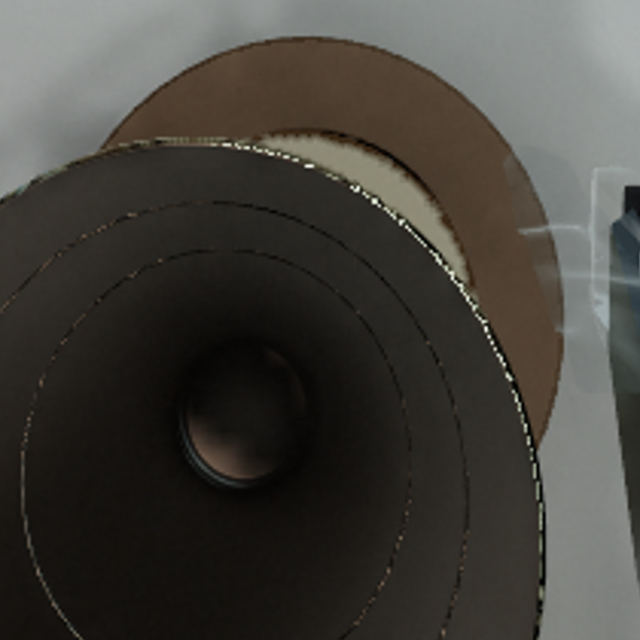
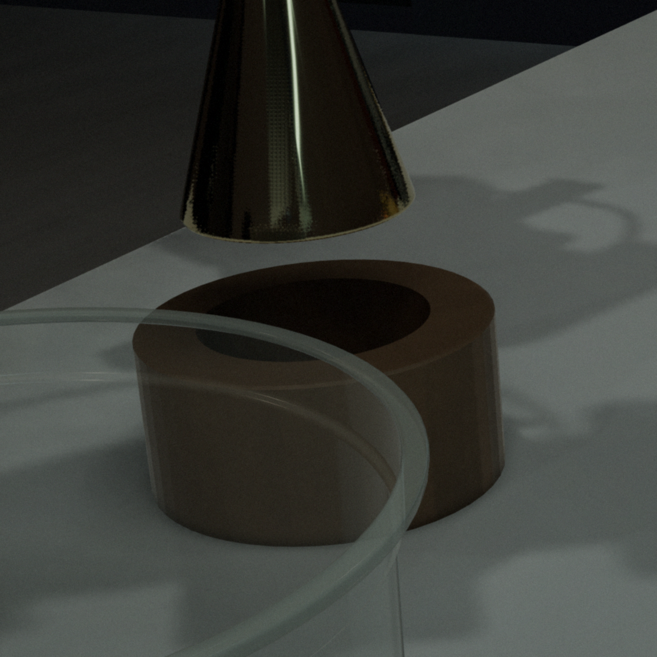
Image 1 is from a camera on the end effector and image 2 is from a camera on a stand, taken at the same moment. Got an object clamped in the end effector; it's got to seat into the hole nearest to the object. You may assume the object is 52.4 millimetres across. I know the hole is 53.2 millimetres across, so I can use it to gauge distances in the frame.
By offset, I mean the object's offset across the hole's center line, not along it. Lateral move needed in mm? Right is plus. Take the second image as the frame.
0.9 mm
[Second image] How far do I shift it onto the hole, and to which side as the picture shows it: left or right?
0.9 mm to the right
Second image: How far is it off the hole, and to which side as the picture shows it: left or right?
0.9 mm to the left
